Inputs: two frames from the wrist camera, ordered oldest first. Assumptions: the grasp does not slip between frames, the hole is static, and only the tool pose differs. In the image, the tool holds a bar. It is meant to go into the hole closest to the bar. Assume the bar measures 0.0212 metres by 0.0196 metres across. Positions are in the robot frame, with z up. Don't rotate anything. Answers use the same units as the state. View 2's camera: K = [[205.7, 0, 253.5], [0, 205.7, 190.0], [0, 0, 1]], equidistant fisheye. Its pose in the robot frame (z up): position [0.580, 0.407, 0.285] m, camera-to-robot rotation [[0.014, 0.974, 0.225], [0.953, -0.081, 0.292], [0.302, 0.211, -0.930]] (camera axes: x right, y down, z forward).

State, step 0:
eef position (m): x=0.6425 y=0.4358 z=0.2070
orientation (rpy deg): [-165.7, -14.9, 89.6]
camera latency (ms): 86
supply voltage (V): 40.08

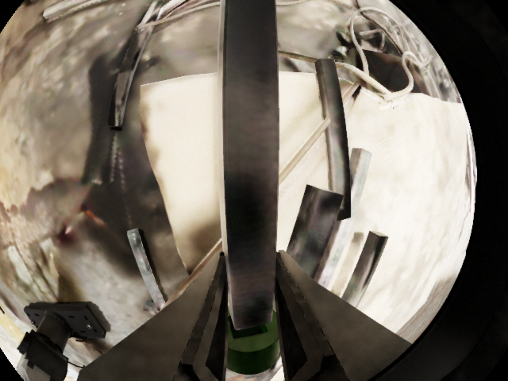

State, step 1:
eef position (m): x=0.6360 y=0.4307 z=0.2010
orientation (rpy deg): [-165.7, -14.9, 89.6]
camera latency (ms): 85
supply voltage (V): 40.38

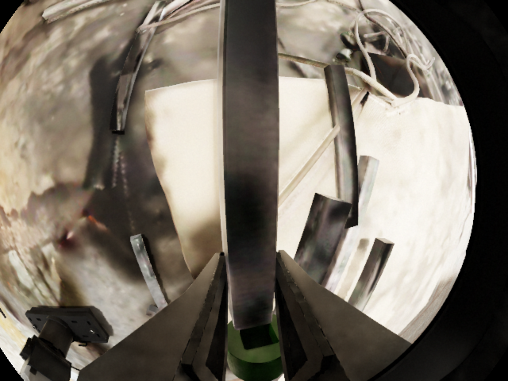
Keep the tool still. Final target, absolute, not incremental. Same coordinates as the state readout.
x=0.6360 y=0.4307 z=0.2010

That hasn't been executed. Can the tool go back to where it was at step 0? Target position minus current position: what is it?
x=0.0065 y=0.0051 z=0.0060
